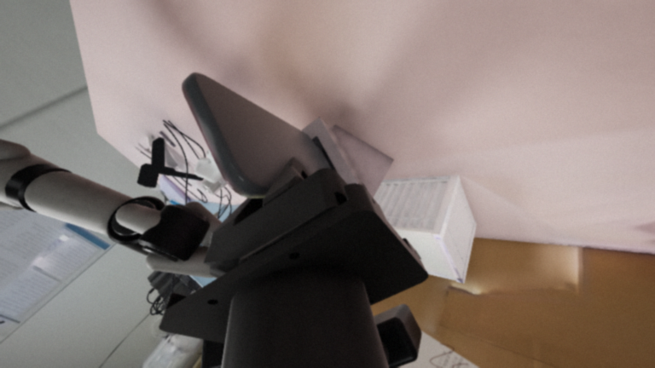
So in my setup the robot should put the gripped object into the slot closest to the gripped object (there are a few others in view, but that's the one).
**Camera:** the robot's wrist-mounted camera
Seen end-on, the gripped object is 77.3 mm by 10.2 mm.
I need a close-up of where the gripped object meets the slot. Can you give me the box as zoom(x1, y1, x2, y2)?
zoom(120, 0, 380, 260)
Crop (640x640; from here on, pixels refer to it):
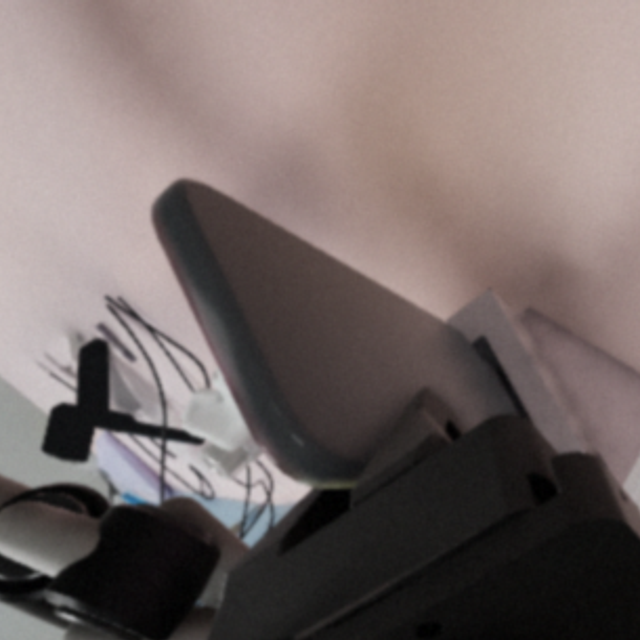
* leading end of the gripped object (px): (496, 404)
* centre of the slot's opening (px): (508, 402)
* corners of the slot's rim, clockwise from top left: (465, 347), (483, 333), (555, 463), (534, 477)
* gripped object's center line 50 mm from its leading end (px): (453, 390)
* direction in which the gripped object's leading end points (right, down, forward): [0.32, 0.03, 0.95]
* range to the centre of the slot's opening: 27.5 cm
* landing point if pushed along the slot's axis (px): (502, 408)
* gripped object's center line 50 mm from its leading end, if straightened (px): (444, 370)
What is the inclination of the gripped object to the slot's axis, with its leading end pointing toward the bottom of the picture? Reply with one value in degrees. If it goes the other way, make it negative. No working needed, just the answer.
-10
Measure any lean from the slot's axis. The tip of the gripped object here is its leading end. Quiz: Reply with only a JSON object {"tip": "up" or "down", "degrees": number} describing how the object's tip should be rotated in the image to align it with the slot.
{"tip": "down", "degrees": 10}
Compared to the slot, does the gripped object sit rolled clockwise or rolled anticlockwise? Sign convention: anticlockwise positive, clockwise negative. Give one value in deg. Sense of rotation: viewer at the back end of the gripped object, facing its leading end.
-1
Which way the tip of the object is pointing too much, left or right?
It points too much to the left.
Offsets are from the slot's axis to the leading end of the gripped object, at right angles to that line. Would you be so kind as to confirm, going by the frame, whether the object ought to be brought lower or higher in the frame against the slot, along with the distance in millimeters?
Higher, 2.5 mm
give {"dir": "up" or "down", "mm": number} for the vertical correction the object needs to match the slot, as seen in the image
{"dir": "up", "mm": 2.5}
